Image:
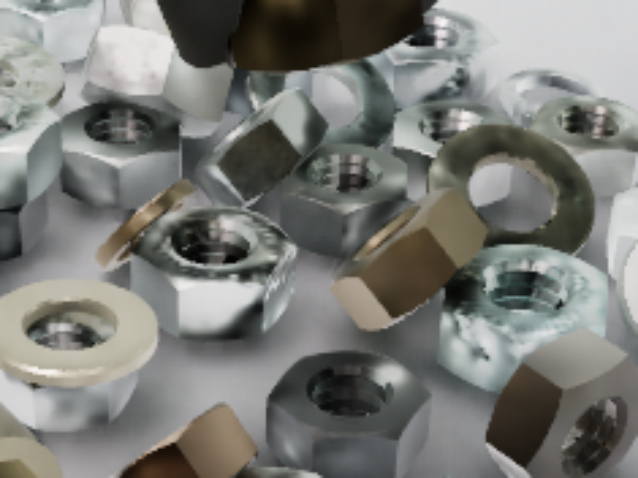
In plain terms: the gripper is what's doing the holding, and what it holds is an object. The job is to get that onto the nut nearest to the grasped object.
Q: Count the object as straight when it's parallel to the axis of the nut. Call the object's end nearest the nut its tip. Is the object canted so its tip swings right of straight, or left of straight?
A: Right
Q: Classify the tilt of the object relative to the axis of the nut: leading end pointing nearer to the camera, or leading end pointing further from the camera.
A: nearer
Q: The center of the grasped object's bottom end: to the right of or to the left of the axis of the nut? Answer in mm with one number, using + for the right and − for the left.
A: -4.1
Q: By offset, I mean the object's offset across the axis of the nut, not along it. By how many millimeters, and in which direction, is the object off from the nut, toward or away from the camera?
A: 4.3 mm away from the camera
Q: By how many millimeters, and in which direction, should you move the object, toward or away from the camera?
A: 4.3 mm toward the camera
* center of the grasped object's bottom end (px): (318, 43)
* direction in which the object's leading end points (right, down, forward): [0.17, 0.83, 0.54]
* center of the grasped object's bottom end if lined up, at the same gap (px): (371, 71)
